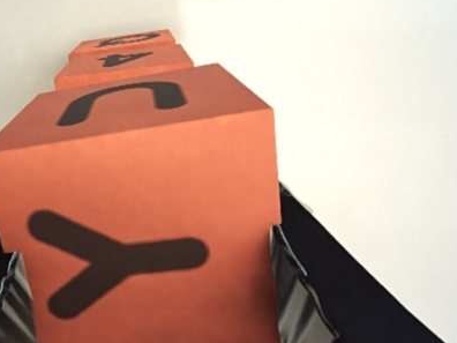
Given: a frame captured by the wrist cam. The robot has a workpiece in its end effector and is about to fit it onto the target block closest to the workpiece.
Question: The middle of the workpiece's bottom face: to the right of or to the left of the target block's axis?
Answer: Right
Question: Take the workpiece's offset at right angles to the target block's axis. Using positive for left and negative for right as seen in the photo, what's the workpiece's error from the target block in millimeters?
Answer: -3.5 mm
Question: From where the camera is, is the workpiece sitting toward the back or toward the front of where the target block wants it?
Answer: front
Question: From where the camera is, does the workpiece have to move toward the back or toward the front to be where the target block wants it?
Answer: back
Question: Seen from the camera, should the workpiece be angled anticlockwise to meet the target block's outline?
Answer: No
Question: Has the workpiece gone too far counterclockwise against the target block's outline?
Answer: Yes
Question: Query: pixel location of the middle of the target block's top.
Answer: (130, 136)
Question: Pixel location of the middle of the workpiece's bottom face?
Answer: (141, 162)
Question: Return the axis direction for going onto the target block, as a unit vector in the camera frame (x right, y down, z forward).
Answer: [0.05, -0.36, 0.93]
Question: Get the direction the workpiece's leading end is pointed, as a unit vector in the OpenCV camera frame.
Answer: [0.05, -0.34, 0.94]
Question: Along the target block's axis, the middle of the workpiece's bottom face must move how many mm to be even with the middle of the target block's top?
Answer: 34.8 mm
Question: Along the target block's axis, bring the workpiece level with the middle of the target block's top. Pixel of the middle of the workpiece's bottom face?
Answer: (140, 125)
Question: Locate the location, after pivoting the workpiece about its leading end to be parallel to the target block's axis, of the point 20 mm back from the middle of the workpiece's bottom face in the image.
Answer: (141, 194)
